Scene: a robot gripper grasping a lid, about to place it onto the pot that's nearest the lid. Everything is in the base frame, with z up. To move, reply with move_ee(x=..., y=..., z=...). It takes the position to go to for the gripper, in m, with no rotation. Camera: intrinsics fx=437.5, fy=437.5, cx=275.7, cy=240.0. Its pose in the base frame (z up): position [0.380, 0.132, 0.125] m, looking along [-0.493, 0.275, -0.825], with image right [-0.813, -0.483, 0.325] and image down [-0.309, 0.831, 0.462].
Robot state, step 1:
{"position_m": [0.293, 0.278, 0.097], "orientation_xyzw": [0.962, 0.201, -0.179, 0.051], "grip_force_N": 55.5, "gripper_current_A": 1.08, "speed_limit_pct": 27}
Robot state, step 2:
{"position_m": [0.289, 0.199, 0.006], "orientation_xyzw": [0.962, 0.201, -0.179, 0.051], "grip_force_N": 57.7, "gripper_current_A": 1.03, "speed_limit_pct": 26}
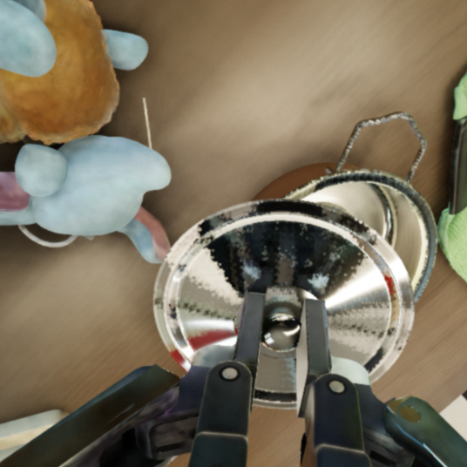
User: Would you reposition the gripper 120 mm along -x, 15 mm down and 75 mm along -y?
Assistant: move_ee(x=0.169, y=0.124, z=-0.009)
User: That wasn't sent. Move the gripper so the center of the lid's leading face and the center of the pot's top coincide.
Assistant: move_ee(x=0.260, y=0.183, z=-0.011)
